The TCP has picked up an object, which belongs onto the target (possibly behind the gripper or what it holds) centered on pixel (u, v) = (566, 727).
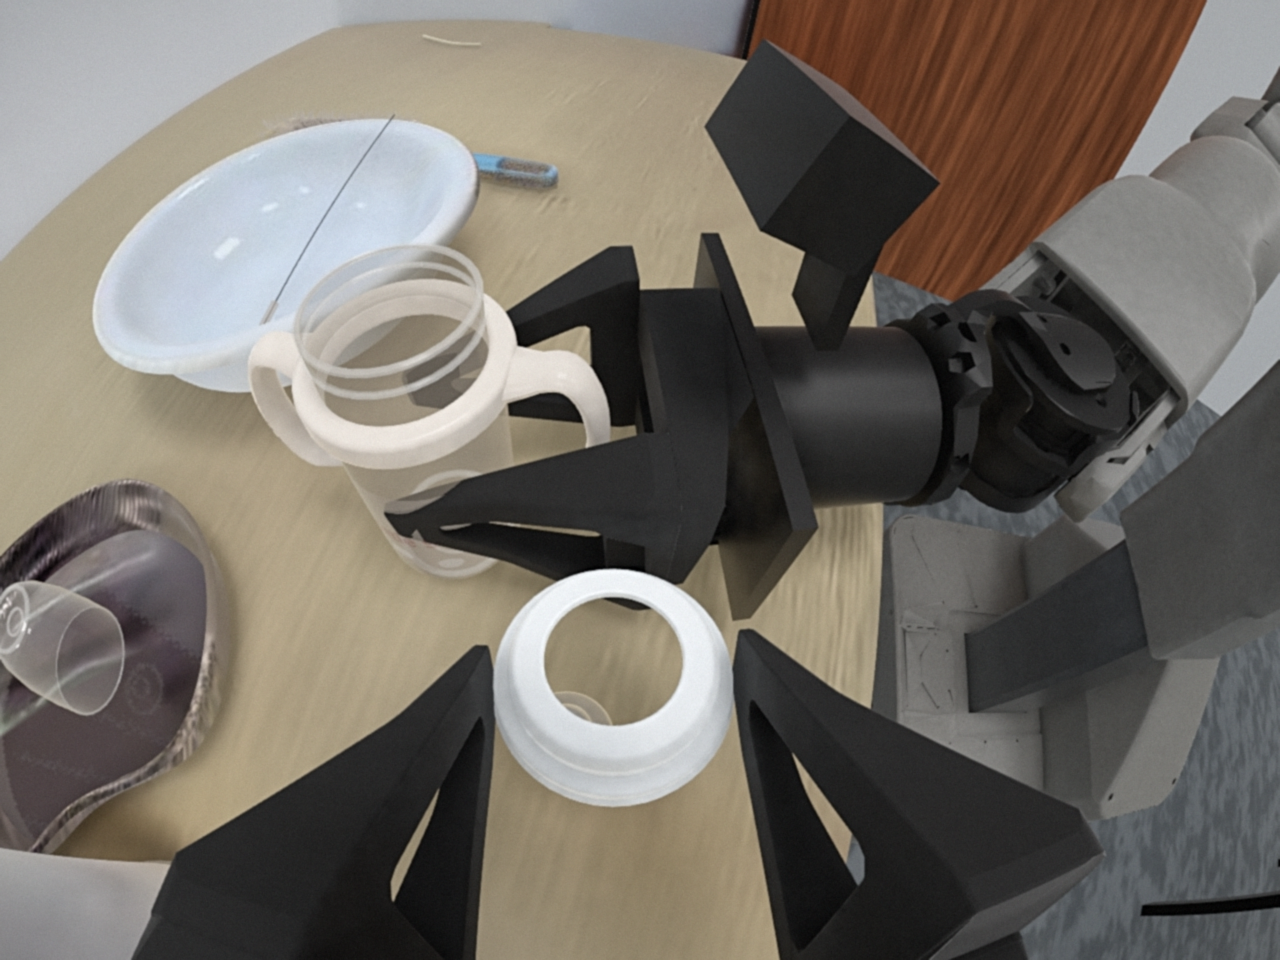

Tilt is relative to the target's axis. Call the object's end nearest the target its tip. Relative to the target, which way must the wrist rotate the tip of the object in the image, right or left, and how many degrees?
Left, 4 degrees
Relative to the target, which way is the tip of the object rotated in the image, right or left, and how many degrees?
Right, 4 degrees
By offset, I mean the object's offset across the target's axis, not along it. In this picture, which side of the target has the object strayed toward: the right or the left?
It has strayed toward the right.
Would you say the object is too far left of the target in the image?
No
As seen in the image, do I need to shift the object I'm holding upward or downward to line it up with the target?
downward
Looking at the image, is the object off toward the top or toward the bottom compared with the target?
It's off toward the top of the image.
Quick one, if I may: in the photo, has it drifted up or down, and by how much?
Up, 8.2 mm
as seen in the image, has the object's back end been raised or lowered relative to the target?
it's been raised.
